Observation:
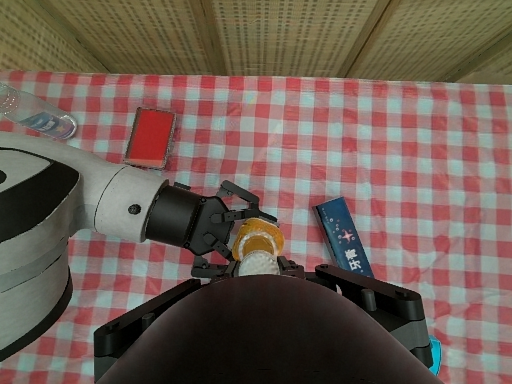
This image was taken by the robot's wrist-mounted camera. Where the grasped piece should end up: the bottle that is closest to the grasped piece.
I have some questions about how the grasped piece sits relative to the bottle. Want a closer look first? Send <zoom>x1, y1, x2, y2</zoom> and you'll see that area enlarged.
<zoom>210, 220, 310, 320</zoom>
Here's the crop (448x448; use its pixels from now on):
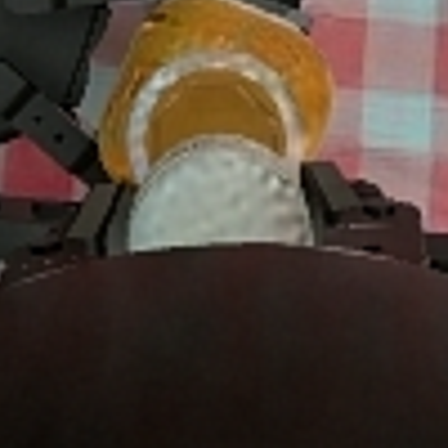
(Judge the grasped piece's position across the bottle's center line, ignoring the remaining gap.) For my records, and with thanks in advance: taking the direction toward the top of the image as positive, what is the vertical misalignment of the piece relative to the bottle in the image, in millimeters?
-11.1 mm
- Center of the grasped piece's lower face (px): (219, 222)
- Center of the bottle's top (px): (215, 148)
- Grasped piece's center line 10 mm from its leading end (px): (220, 241)
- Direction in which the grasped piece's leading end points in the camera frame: [0.00, 0.04, 1.00]
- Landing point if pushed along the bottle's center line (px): (219, 200)
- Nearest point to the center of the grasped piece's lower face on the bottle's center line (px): (214, 165)
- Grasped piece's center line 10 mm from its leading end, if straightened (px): (219, 237)
